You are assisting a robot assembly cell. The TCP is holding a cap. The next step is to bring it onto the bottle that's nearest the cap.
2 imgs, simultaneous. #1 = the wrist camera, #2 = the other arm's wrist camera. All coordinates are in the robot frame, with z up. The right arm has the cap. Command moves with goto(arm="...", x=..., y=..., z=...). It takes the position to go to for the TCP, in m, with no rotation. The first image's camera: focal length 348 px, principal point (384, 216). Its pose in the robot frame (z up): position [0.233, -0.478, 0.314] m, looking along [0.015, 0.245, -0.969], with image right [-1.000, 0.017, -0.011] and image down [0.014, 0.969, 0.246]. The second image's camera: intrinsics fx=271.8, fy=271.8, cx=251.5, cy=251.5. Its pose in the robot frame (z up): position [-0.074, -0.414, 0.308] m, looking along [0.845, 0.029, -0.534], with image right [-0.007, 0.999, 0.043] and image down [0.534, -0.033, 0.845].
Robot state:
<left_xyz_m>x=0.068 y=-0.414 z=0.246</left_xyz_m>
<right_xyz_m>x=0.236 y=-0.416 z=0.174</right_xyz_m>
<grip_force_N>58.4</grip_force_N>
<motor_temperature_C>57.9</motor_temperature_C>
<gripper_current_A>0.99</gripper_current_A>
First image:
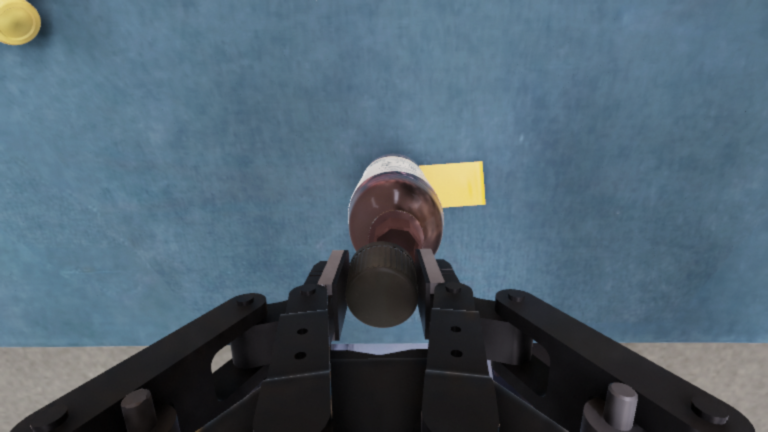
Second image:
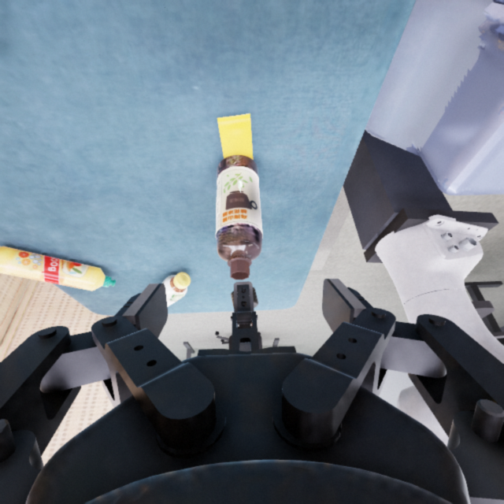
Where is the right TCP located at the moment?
x=0.236 y=-0.416 z=0.174
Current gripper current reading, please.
0.99 A
